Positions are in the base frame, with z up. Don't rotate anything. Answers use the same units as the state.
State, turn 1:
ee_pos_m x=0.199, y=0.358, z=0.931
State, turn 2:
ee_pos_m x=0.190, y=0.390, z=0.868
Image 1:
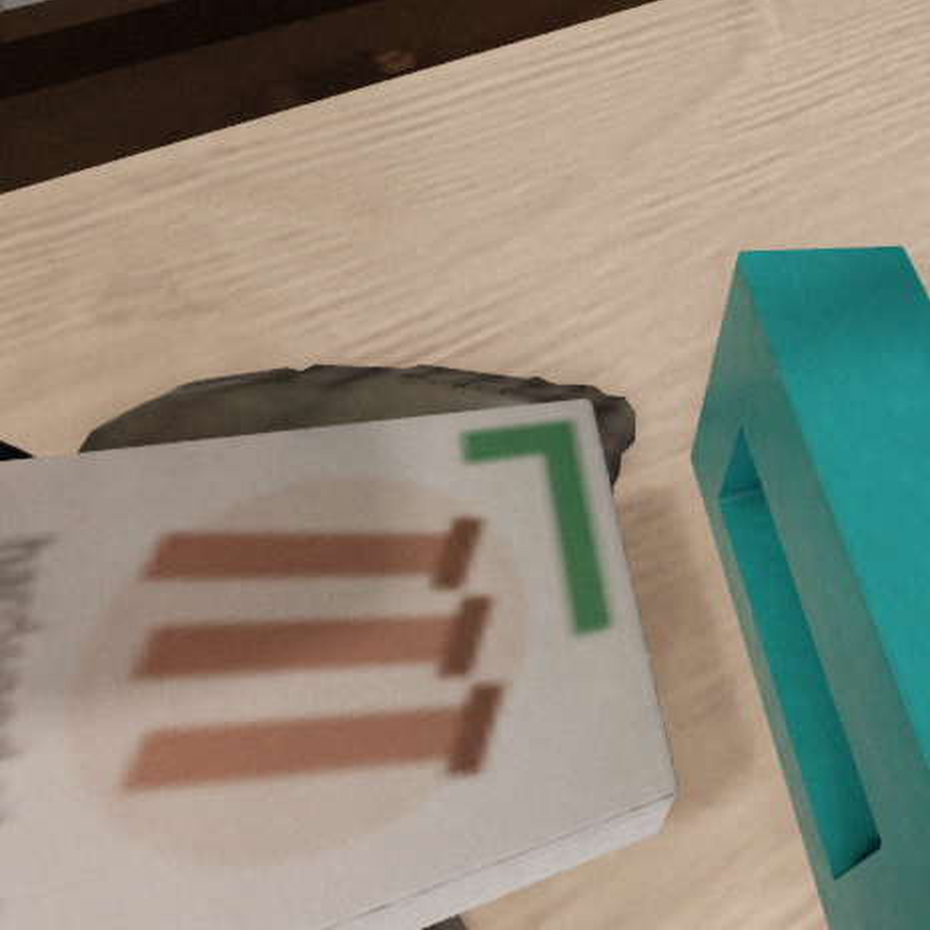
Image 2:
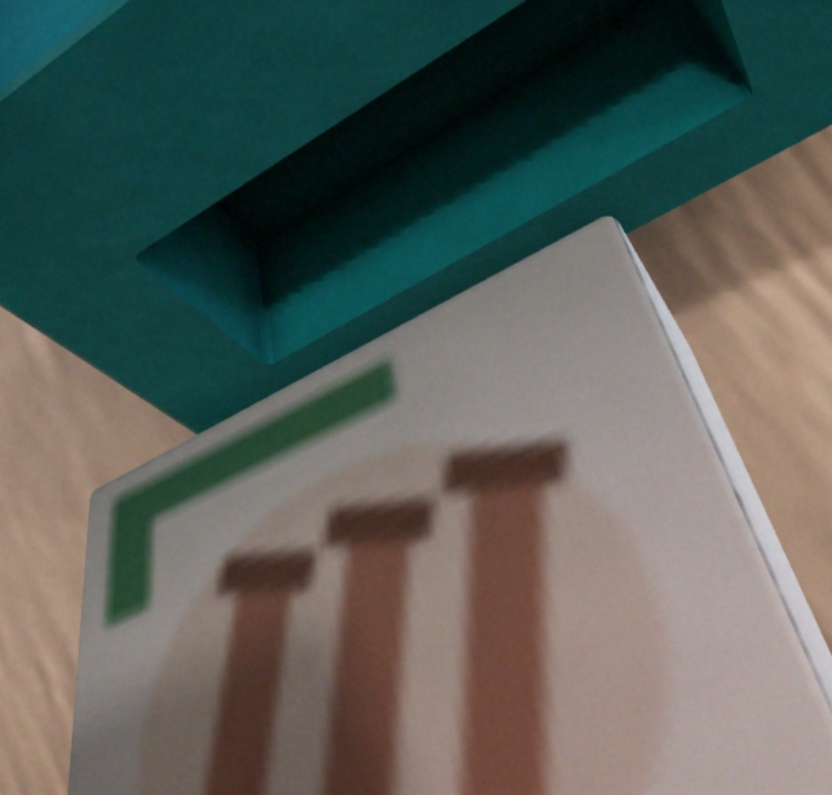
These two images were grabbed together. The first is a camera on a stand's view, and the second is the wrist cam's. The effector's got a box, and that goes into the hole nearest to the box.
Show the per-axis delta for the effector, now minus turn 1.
x=-0.009, y=0.032, z=-0.063
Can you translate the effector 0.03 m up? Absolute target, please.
x=0.190, y=0.390, z=0.898
